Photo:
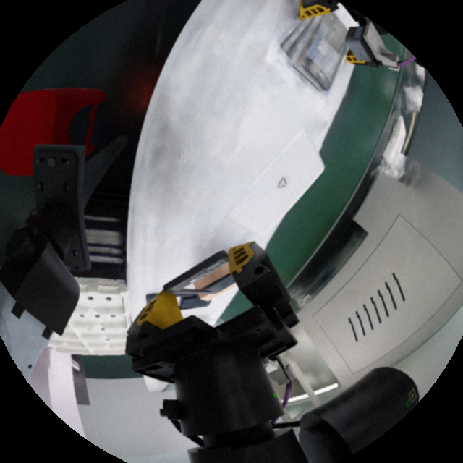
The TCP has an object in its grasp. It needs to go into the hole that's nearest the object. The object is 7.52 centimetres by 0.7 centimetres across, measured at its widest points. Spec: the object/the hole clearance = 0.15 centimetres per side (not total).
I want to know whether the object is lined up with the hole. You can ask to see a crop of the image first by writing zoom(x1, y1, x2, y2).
zoom(180, 210, 290, 320)
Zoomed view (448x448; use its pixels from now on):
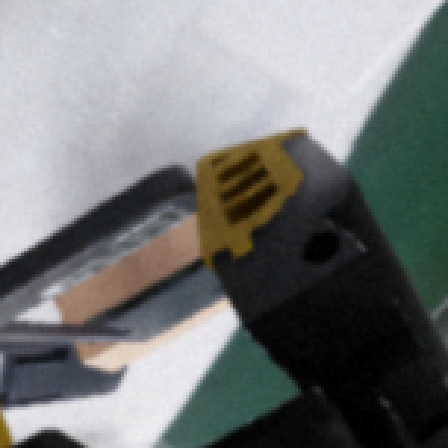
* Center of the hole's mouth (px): (171, 287)
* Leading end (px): (214, 295)
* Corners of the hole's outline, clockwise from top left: (93, 319), (240, 235), (251, 254), (102, 337)
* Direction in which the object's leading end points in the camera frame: [0.25, 0.33, 0.91]
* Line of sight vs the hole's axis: 19°

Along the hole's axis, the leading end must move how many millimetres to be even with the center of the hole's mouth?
Hard to tell from this far: about 0 to 14 mm. A closer look would help.
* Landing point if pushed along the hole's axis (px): (217, 297)

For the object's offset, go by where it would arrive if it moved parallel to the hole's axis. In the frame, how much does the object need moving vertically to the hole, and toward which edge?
5.3 mm, toward the top edge

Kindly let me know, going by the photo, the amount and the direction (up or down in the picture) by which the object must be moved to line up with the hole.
Up, 5.3 mm

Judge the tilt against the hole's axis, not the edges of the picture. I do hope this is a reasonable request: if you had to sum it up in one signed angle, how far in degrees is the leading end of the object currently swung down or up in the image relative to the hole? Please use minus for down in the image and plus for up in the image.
+8°
